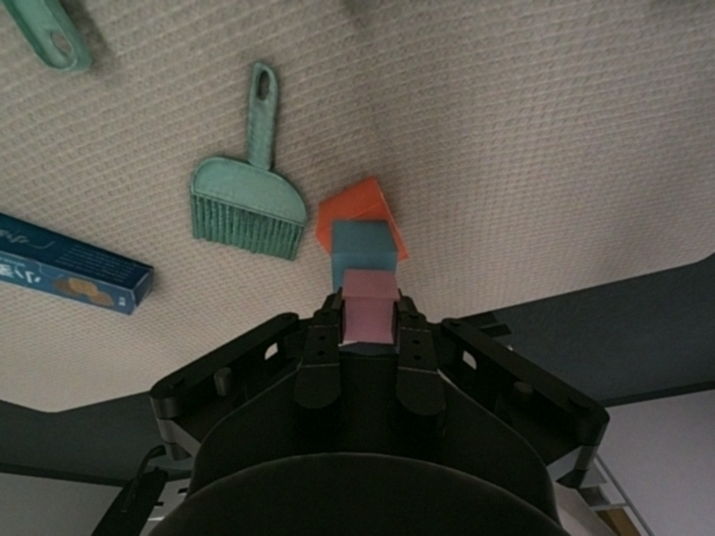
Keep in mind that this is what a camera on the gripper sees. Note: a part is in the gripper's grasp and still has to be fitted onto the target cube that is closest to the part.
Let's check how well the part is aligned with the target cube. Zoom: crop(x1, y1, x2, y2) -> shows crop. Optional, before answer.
crop(270, 210, 430, 370)
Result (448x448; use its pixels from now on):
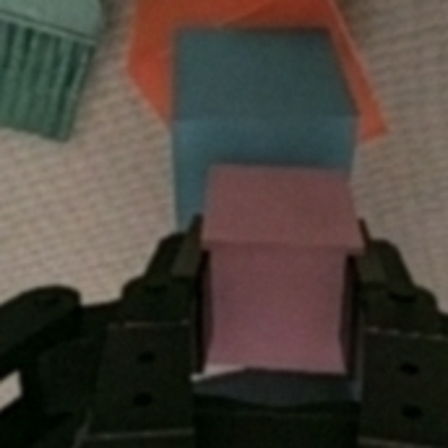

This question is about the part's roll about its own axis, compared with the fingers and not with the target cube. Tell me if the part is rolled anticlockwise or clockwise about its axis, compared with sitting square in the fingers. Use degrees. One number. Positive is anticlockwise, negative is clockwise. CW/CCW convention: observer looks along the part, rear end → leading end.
0

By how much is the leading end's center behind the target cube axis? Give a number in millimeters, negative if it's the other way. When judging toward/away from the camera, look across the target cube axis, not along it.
-0.2

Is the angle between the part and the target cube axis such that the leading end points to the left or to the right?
Right

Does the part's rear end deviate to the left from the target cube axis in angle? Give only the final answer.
Yes

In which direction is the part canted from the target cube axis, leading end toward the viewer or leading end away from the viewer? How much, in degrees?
15° away

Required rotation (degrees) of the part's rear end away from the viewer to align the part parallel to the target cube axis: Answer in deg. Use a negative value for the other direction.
15

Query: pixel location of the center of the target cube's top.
(262, 189)

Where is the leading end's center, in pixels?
(277, 225)

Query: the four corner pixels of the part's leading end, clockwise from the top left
(210, 163), (347, 167), (338, 281), (212, 277)

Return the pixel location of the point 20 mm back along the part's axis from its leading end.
(276, 269)

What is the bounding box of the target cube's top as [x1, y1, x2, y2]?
[168, 115, 362, 252]

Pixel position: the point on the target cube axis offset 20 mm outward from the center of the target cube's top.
(269, 240)

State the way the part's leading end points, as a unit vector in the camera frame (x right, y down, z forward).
[0.06, -0.44, 0.90]

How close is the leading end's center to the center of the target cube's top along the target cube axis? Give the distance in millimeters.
15.0 mm

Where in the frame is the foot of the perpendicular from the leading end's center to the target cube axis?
(267, 227)

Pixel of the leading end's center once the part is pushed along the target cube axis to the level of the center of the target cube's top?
(271, 187)
